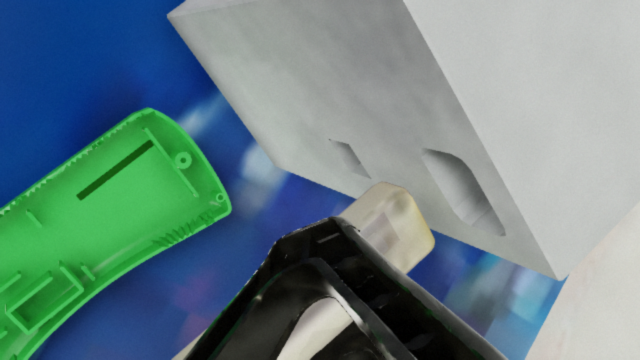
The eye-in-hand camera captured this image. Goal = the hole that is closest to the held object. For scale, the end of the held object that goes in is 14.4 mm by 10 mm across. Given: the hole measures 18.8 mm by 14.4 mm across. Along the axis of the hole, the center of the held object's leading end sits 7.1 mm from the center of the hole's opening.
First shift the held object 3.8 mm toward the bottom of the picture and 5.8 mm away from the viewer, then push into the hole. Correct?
Not yet. That move goes the wrong way. Swing the held object's back end 3° away from the viewer, pivoting on its leading end. Turn it 3° anticlockwise, as seen from its back end. Move the held object 3.8 mm toward the bottom of the picture and 5.8 mm toward the viewer. Then guide it straight in.
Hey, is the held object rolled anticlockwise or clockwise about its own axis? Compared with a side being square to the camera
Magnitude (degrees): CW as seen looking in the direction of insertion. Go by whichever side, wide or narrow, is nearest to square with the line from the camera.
Clockwise, 34°
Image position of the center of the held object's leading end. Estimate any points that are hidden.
(411, 209)
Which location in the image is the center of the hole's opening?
(461, 192)
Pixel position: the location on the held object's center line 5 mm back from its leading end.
(391, 227)
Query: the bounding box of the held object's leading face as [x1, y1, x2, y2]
[379, 175, 442, 244]
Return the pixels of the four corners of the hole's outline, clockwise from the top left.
(413, 145), (463, 156), (511, 240), (460, 222)
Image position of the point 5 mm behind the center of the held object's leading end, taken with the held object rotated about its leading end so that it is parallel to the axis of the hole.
(391, 227)
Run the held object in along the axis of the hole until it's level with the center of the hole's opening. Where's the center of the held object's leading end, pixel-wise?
(438, 184)
